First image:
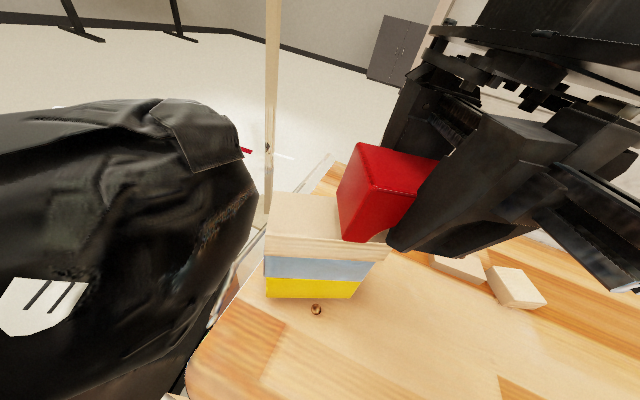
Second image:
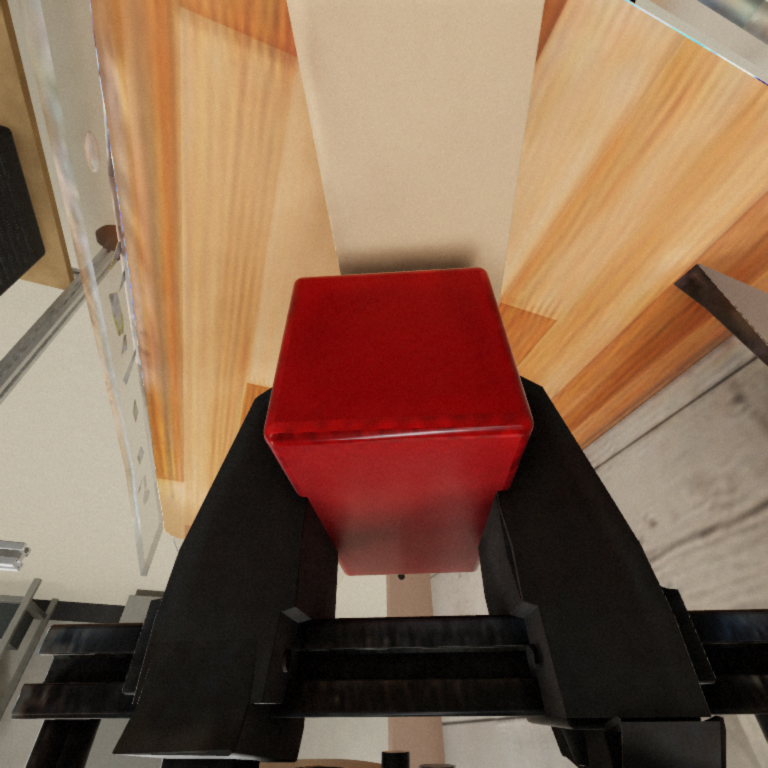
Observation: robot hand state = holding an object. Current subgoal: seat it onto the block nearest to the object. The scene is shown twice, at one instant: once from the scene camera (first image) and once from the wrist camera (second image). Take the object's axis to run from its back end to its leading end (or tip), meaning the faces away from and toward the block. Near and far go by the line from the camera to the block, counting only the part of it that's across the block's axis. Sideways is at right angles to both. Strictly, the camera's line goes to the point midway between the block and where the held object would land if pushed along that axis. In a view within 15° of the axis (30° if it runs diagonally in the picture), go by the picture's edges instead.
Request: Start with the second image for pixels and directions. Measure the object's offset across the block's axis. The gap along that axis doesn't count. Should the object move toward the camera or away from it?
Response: toward
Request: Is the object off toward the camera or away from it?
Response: away
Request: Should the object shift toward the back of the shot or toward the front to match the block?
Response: Toward the front
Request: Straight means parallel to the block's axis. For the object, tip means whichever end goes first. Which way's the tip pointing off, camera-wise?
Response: Toward the camera.
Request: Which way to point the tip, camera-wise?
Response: Away from the camera.
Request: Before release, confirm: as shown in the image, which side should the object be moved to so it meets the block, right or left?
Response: Right
